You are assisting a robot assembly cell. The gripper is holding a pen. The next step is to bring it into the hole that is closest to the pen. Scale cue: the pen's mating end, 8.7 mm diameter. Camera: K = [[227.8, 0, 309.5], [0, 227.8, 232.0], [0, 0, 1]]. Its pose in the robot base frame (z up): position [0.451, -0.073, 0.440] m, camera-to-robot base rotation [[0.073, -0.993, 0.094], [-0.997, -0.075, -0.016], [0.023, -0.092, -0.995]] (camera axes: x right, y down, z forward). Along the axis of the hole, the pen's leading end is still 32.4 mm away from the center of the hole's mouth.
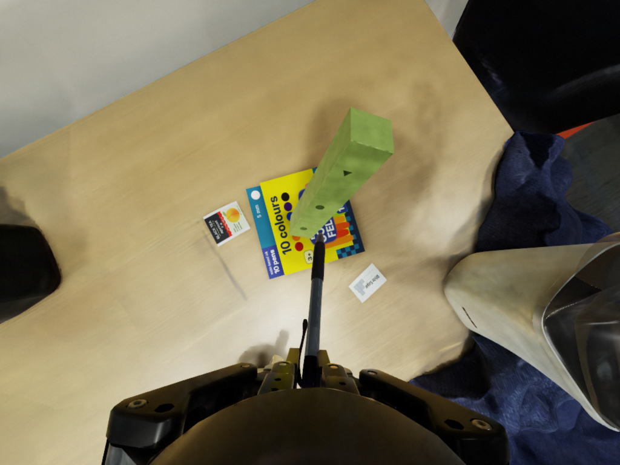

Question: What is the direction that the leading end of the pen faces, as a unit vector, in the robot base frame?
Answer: [0.82, -0.04, -0.57]
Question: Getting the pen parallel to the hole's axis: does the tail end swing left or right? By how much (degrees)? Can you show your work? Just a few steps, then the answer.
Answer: Leading end at (320,233)
50 mm back along its center line: (317,277)
If it were straight, that would be at (318,283)
The difference has a component of 1.3 px left
At about 1.12 px/mm, that's 1.3 / 1.12 = 1.2 mm
Its tail end leans asin(1.2 / 50) = 1° that way, so its leading end points right
So: Right, 1°
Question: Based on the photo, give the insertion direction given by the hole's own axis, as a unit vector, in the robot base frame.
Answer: [0.96, 0.00, -0.28]
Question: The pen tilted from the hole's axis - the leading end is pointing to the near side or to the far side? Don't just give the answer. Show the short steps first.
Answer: If it were straight, the pen would be seen about 68° from end-on
It's seen about 50° from end-on
Its tail end leans 68 - 50 = 18° to the near side, so its leading end points to the far side
So: Far side
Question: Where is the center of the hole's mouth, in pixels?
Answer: (319,207)
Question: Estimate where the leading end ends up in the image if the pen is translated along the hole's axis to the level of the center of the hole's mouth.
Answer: (322,205)
